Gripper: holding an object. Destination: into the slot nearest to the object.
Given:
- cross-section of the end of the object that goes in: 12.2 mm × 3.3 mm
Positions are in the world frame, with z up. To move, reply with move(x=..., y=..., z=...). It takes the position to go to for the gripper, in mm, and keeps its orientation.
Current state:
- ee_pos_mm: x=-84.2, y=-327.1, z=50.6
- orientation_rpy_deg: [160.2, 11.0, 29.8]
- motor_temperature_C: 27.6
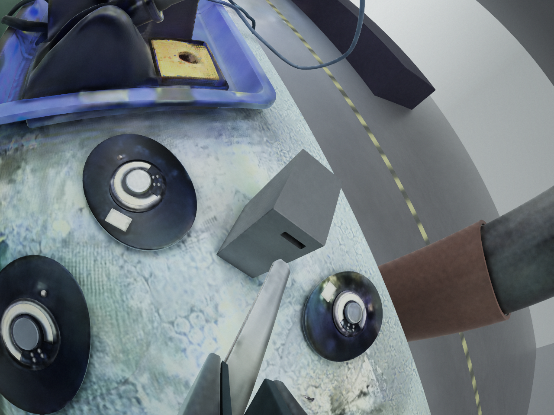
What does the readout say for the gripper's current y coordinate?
-327.1
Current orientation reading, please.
[160.2, 11.0, 29.8]
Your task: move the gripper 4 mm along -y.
move(x=-84.2, y=-331.1, z=50.6)
